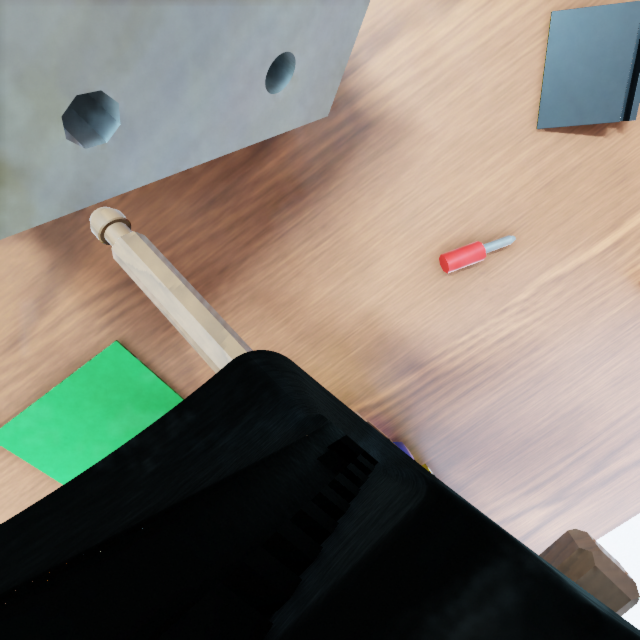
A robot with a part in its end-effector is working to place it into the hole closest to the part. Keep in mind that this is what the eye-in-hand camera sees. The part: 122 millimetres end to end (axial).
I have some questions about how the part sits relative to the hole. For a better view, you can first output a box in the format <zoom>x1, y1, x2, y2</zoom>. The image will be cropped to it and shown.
<zoom>0, 10, 270, 280</zoom>
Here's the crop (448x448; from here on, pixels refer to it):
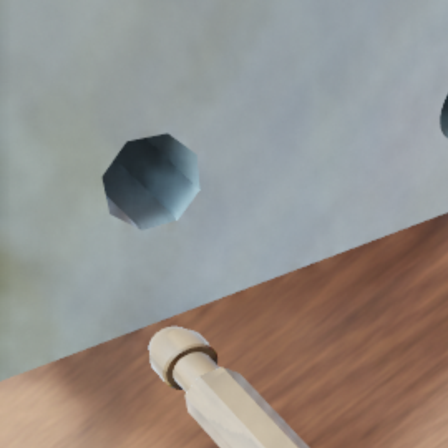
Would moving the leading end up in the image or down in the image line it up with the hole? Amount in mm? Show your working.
Leading end at (168, 342), hole at (154, 183)
Gap along the axis ≈ 17.1 mm
Pushed straight in, it lands at (94, 266)
Its miss has a component of 101.1 px down in the image
Scale that way ≈ 6.98 px/mm
Offset = 101.1 / 6.98 = 14.5 mm
Final answer: 14.5 mm up
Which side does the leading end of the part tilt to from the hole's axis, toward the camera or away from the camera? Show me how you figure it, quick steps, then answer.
Leading end at (168, 342)
20 mm back along its center line: (251, 432)
If it were straight, that would be at (259, 436)
The difference has a component of 7.7 px toward the camera
At about 3.82 px/mm, that's 7.7 / 3.82 = 2.0 mm
Its back end leans asin(2.0 / 20) = 6° that way, so its leading end points away from the camera
Final answer: away
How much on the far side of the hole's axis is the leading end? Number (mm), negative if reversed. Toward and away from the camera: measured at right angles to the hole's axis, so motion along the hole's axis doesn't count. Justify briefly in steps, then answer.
Leading end at (168, 342), hole at (154, 183)
Gap along the axis ≈ 17.1 mm
Pushed straight in, it lands at (94, 266)
Its miss has a component of 25.8 px away from the camera
Scale that way ≈ 5.99 px/mm
Offset = 25.8 / 5.99 = 4.3 mm
Final answer: +4.3
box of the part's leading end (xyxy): [143, 321, 192, 362]
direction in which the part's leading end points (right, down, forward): [-0.69, -0.68, 0.25]
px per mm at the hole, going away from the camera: 6.2
